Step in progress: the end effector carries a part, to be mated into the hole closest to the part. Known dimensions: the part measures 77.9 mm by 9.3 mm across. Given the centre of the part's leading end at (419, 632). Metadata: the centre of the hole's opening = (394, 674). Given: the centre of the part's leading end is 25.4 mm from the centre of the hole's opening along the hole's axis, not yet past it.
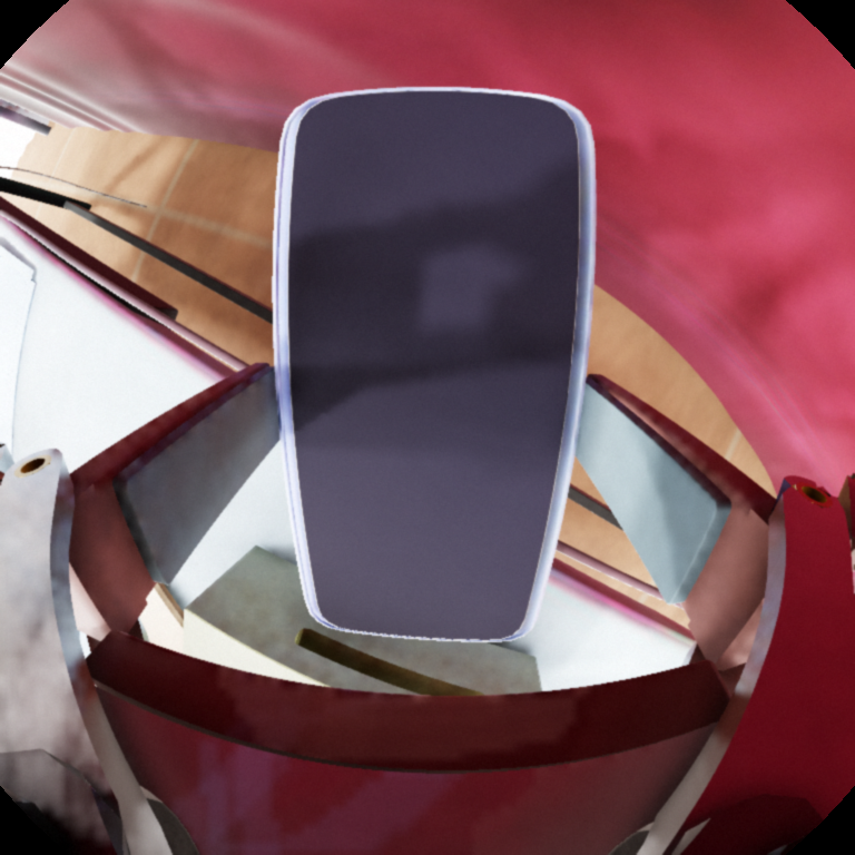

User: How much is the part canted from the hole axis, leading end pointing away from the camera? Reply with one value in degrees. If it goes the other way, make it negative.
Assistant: 13
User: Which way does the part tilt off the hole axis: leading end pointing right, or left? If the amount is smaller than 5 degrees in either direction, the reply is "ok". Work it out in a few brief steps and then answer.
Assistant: Leading end at (419, 632)
50 mm back along its center line: (423, 512)
If it were straight, that would be at (481, 514)
The difference has a component of 51.1 px left
At about 3.48 px/mm, that's 51.1 / 3.48 = 14.7 mm
Its rear end leans asin(14.7 / 50) = 17° that way, so its leading end points right
Final answer: right
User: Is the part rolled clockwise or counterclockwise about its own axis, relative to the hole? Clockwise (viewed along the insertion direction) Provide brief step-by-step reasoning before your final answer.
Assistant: Across its leading end, its midline runs from (328, 622) to (513, 635)
Matched to the hole, that would run from (330, 617) to (514, 640)
So it's rolled about 4° counterclockwise
Final answer: counterclockwise
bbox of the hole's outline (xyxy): [295, 628, 488, 712]
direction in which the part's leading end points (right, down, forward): [-0.03, 0.95, 0.31]
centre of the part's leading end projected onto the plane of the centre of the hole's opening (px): (395, 674)
